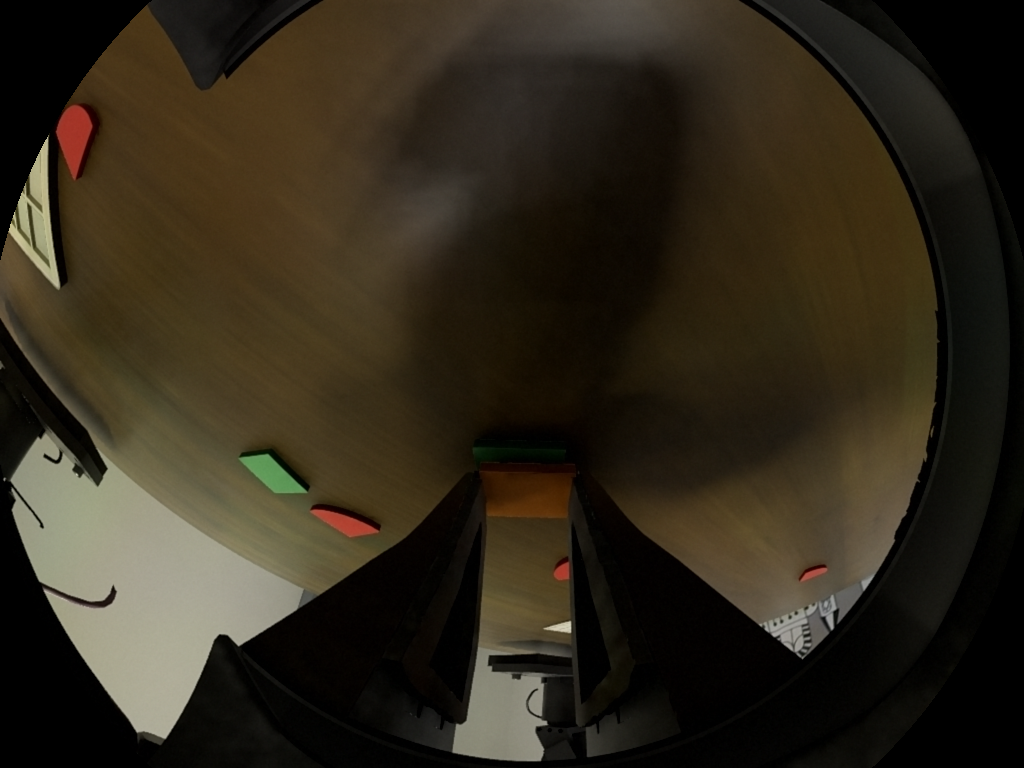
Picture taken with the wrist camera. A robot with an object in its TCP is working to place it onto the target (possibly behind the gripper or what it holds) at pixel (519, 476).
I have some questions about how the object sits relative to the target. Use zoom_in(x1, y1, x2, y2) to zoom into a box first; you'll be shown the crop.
zoom_in(410, 340, 610, 540)
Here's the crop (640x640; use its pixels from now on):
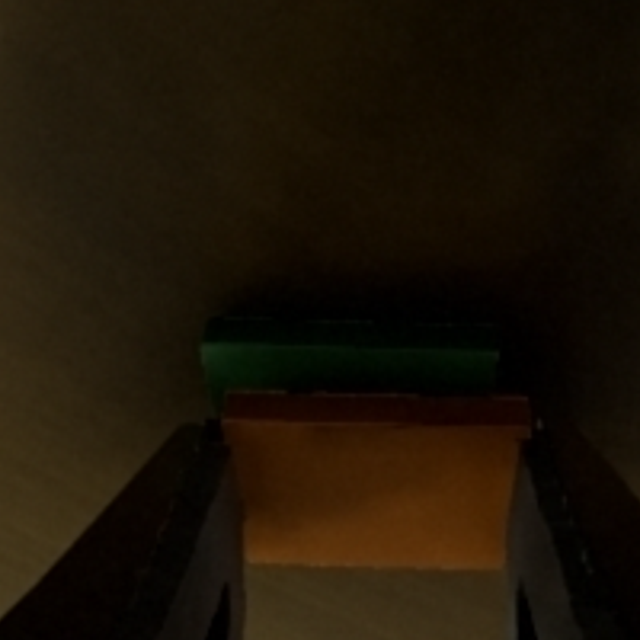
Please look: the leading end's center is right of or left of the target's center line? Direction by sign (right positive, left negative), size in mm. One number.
2
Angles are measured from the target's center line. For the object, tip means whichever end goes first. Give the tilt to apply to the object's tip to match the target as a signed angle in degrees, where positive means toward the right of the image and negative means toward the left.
+2°
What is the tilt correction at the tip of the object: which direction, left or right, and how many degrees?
Right, 2°
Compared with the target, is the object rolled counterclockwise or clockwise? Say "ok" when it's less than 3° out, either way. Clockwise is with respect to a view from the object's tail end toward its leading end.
ok
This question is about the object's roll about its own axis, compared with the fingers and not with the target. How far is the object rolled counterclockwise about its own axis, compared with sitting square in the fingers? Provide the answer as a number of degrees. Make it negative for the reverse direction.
0
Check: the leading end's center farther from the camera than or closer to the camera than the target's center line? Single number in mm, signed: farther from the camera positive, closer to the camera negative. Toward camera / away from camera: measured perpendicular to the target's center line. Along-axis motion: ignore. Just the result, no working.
1
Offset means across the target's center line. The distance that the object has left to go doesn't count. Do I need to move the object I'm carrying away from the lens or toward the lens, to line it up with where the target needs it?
I need to move it toward the lens.
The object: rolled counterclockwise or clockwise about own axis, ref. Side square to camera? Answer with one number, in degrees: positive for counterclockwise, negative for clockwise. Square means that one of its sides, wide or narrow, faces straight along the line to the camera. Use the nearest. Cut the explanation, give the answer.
1
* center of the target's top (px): [351, 435]
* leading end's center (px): [376, 472]
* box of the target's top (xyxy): [197, 343, 499, 510]
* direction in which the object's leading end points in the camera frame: [0.06, -0.67, 0.74]
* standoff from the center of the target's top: 3 mm
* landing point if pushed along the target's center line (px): [378, 442]
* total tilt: 2°
